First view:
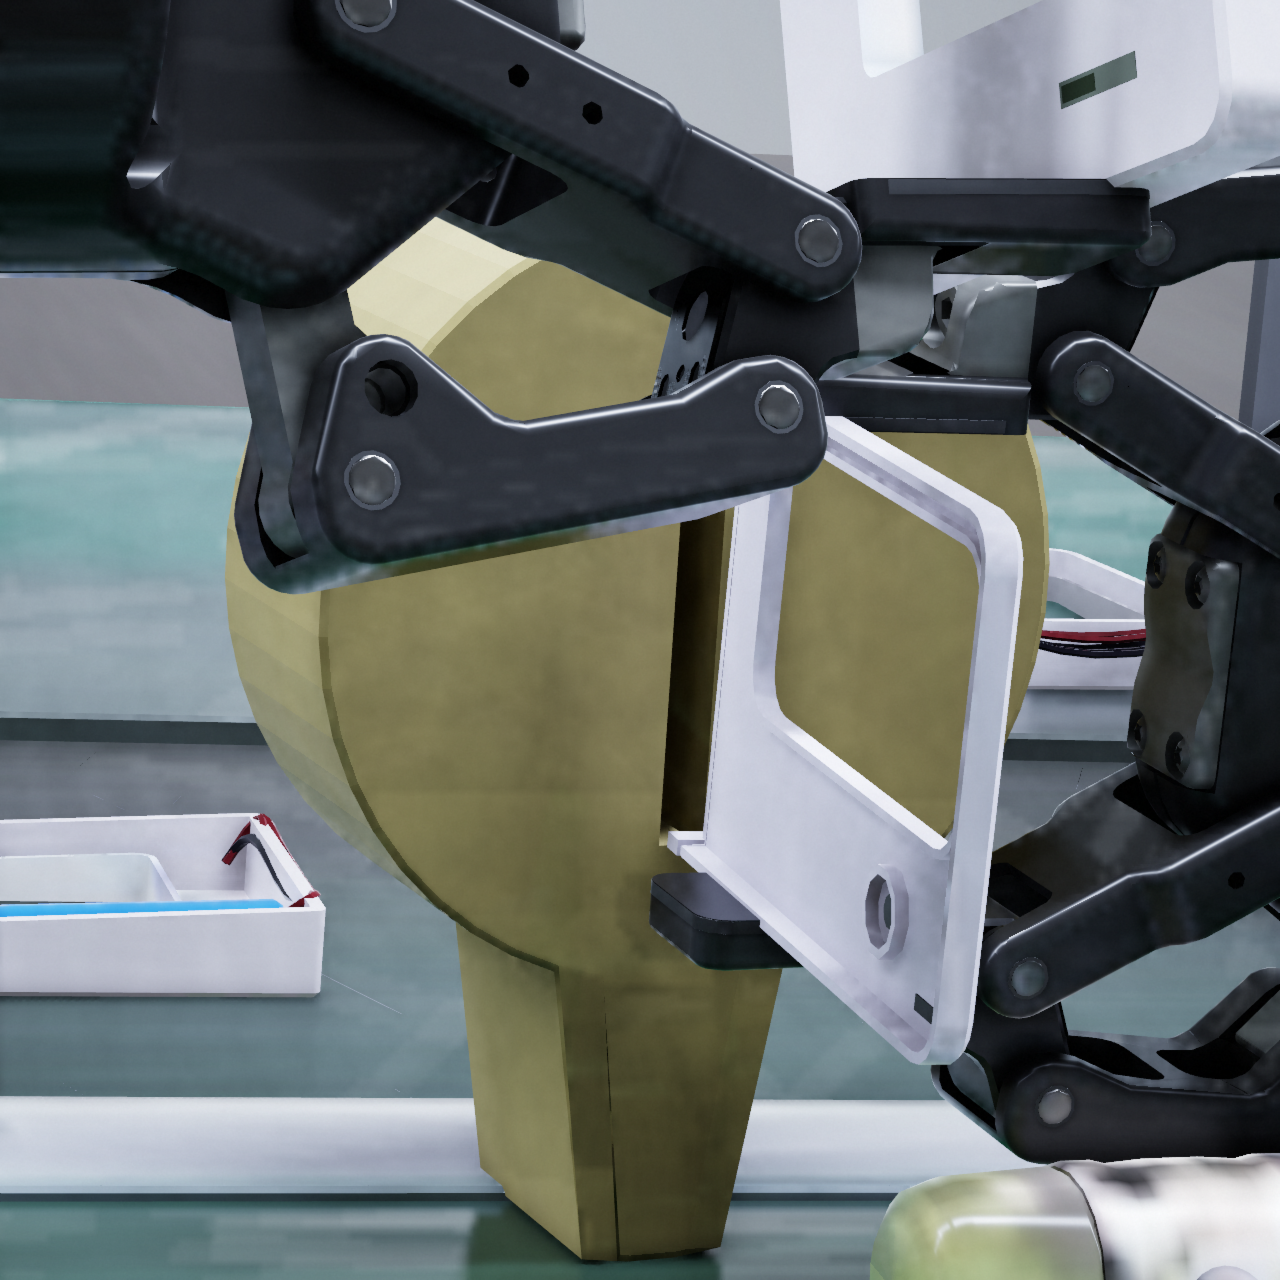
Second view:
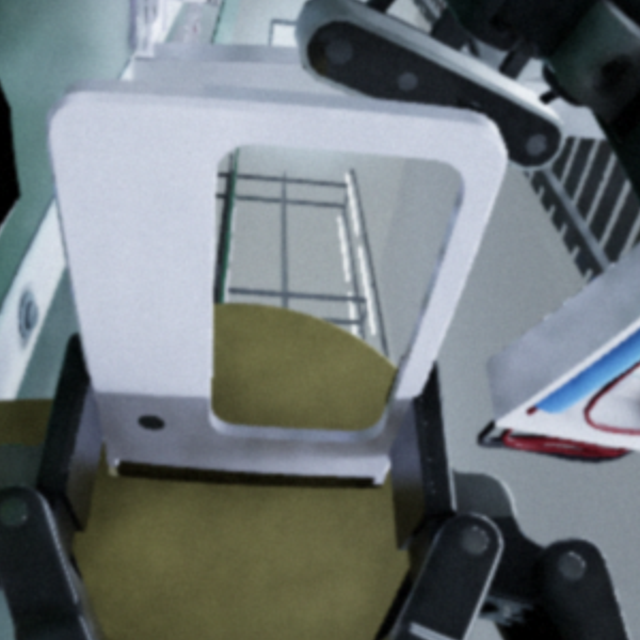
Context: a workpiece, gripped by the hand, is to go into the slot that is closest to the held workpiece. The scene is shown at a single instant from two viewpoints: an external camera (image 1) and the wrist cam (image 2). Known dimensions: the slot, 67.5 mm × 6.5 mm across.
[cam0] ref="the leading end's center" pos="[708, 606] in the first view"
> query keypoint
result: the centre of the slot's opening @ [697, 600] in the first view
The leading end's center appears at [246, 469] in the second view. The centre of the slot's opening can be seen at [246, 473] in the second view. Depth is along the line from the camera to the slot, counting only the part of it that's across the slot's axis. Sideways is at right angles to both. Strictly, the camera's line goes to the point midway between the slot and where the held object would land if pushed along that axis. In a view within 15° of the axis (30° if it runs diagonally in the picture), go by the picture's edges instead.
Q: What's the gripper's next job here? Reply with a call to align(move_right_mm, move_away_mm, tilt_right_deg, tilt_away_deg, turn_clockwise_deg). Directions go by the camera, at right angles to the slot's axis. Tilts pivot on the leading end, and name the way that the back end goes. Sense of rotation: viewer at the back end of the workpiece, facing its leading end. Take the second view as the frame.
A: align(0.1, 0.2, 1, -6, -1)
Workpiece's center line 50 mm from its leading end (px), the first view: [834, 699]
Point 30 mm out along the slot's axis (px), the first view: [794, 650]
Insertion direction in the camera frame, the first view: [-0.41, -0.22, 0.89]
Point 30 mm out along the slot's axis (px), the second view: [254, 419]
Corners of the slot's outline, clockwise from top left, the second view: [111, 451], [379, 465], [381, 488], [108, 475]
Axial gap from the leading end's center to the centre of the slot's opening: 3.1 mm
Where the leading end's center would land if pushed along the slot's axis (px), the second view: [245, 474]
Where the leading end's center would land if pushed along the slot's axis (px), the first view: [698, 601]
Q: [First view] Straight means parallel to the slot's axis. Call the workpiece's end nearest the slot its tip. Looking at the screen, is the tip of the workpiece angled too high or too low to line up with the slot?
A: Too high
